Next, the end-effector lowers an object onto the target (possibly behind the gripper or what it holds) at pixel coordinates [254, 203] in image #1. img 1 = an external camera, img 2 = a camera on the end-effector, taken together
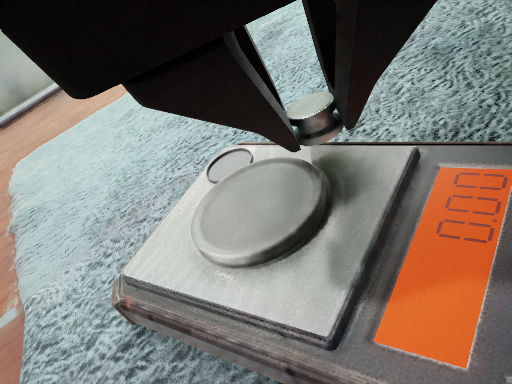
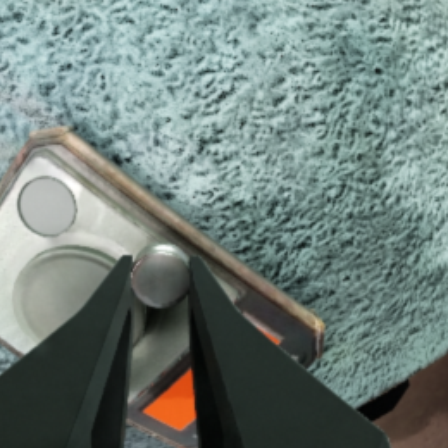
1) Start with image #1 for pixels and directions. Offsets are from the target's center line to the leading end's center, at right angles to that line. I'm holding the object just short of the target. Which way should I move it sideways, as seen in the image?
Left.

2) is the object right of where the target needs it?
yes

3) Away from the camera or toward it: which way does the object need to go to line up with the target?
toward

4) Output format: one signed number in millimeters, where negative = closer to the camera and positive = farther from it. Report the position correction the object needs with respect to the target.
-16

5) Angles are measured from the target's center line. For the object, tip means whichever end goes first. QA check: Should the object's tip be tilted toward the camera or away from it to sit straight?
The tip should be tilted 5° away from the camera.
